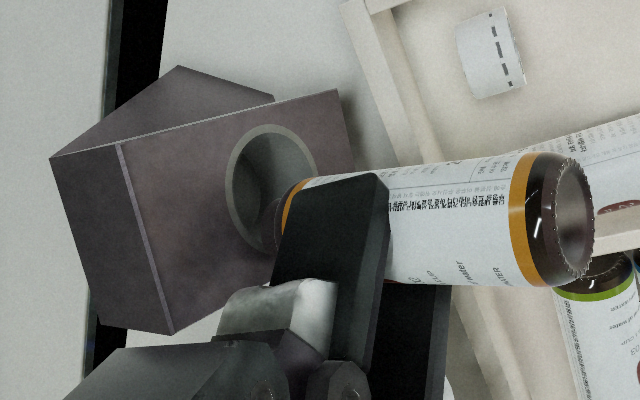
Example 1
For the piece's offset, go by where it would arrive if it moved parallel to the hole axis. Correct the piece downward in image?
No

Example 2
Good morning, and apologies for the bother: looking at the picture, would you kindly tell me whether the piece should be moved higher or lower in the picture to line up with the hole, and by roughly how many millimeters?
Higher, by 10.2 mm

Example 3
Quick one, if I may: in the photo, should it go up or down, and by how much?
Up, 10.2 mm
